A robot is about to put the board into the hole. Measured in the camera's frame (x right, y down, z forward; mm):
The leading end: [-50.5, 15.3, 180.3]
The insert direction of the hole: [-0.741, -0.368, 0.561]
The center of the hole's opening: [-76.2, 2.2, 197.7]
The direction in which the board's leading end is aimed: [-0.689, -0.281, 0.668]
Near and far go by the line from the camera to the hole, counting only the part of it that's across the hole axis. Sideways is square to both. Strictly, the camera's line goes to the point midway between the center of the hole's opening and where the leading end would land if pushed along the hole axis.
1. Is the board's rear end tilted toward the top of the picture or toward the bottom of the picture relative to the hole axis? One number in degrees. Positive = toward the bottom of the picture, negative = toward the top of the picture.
-0.9
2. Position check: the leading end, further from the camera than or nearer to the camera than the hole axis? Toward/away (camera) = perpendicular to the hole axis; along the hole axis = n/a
Further
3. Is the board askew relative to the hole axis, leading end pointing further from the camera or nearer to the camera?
Further
